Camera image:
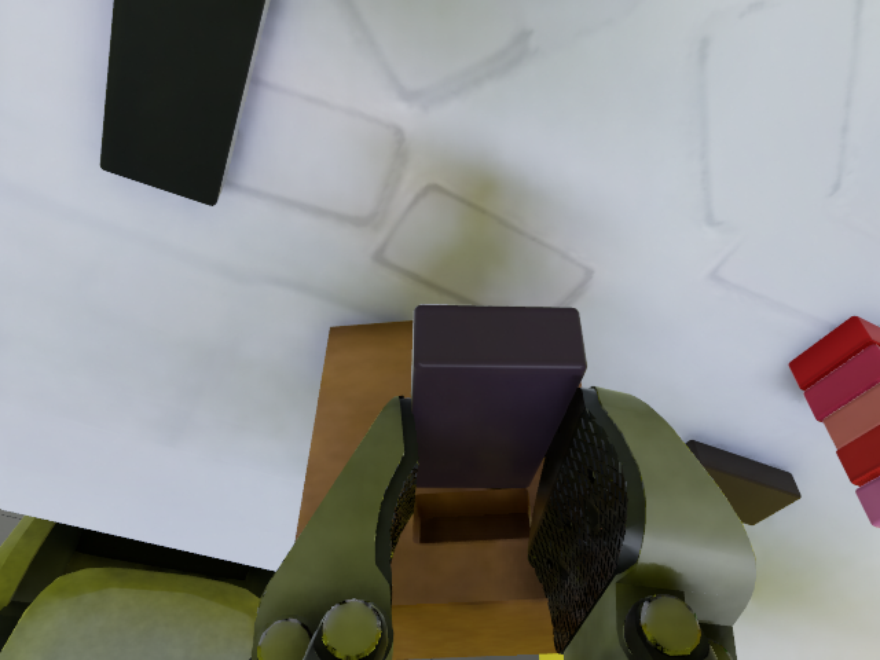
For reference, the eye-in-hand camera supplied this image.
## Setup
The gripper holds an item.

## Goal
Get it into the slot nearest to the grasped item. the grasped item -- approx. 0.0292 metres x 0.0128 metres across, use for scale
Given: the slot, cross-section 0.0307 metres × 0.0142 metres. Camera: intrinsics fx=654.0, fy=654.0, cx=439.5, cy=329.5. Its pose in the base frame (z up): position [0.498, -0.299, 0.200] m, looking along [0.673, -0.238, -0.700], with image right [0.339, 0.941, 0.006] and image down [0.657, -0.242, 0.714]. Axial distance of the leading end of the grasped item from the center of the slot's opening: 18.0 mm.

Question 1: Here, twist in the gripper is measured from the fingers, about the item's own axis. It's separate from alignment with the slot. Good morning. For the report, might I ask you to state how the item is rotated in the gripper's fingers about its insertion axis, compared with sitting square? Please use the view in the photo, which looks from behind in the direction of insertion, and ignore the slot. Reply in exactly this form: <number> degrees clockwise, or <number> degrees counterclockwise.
2.0 degrees counterclockwise
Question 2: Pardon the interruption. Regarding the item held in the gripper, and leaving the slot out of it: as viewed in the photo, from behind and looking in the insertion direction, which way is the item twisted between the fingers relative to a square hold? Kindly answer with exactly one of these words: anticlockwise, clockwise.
anticlockwise
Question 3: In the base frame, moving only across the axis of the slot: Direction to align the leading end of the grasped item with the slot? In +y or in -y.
-y
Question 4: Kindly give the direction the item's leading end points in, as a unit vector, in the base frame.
[0.90, -0.38, -0.20]
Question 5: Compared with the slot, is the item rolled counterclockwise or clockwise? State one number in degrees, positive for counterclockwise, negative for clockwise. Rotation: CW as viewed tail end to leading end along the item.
0.3
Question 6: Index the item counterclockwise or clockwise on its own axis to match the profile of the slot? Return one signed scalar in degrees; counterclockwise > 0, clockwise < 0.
-0.3
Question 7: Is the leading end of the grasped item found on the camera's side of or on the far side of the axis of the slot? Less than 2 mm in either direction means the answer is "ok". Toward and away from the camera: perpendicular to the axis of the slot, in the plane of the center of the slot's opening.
Far side
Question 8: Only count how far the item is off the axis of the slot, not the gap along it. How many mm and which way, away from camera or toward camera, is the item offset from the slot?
4 mm away from the camera.
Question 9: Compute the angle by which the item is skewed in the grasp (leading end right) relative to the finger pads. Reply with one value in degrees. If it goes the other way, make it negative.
0.1
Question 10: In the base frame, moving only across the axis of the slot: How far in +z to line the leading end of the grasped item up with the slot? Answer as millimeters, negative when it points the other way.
4
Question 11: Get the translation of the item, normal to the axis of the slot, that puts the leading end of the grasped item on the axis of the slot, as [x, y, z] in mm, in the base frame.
[-0.2, -0.8, 3.9]
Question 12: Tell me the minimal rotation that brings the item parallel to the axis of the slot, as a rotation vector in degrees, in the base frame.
[-3, -11, 9]
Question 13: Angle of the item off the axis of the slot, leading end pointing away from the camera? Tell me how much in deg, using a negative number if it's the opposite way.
12.5
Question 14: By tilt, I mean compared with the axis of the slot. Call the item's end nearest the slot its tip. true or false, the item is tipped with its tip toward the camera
false
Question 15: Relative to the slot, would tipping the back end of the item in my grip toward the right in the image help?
No
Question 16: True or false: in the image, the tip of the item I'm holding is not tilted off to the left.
False
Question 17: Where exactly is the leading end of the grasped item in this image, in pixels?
(468, 464)
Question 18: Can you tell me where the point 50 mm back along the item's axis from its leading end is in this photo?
(493, 362)
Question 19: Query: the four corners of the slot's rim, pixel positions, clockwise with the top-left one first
(413, 494), (528, 487), (533, 537), (412, 544)
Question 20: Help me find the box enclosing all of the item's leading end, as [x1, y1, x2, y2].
[408, 439, 529, 489]
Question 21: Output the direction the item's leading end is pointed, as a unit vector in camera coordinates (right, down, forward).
[-0.05, 0.54, 0.84]
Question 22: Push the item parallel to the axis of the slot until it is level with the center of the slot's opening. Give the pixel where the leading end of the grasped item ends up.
(473, 501)
